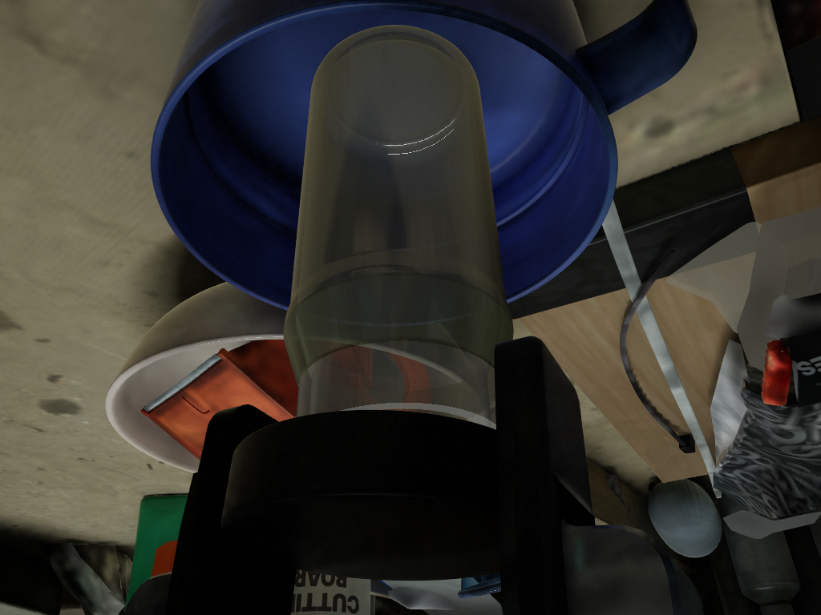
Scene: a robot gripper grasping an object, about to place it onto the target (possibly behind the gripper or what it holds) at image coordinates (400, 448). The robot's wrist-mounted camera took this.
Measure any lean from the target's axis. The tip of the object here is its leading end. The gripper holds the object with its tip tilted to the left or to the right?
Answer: The tip is tilted to the right.
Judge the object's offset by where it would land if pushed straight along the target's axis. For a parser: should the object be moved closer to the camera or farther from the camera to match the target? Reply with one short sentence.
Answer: It should be moved farther from the camera.
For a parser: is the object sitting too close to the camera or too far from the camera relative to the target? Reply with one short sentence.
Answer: It is too close to the camera.
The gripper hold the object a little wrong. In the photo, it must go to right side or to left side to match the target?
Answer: Right side
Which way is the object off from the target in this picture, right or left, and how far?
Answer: Left, 2.0 mm
